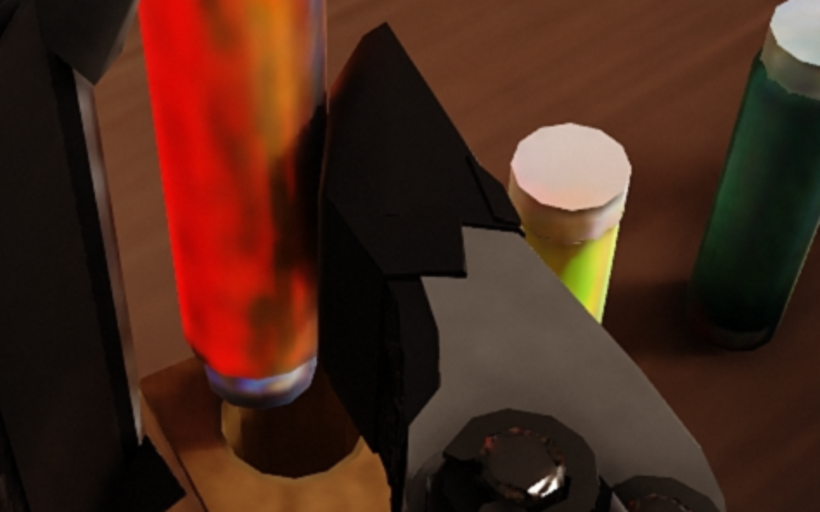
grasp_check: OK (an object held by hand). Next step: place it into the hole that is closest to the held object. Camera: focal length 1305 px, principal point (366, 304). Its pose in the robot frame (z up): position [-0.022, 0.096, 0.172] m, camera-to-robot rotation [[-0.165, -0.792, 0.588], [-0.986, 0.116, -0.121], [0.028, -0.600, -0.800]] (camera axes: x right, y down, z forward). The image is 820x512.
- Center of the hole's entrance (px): (293, 414)
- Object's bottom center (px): (260, 365)
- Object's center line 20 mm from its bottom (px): (250, 234)
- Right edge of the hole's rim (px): (366, 410)
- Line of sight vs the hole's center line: 32.0 degrees
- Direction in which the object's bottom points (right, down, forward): [-0.01, 0.67, 0.74]
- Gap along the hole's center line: 5.7 mm
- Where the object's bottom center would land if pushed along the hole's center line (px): (262, 394)
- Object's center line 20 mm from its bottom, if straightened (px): (252, 248)
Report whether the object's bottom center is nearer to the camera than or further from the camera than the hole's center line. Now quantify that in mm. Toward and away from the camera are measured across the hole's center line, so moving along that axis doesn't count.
2.8 mm further
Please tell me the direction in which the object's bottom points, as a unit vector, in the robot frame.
[-0.09, 0.00, -1.00]
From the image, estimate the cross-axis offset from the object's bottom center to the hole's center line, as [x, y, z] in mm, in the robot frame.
[-3.1, -3.1, 0.0]
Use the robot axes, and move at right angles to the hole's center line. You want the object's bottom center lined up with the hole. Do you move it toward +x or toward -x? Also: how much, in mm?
3.1 mm -x
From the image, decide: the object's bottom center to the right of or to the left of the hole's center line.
Left
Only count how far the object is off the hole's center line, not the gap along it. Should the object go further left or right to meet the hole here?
right
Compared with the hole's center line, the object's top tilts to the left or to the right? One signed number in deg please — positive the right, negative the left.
-0.4
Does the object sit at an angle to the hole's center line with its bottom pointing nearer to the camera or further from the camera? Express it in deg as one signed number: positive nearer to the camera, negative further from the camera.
5.2
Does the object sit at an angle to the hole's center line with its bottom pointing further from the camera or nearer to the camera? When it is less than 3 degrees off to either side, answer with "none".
Nearer
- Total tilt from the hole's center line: 5.2 degrees
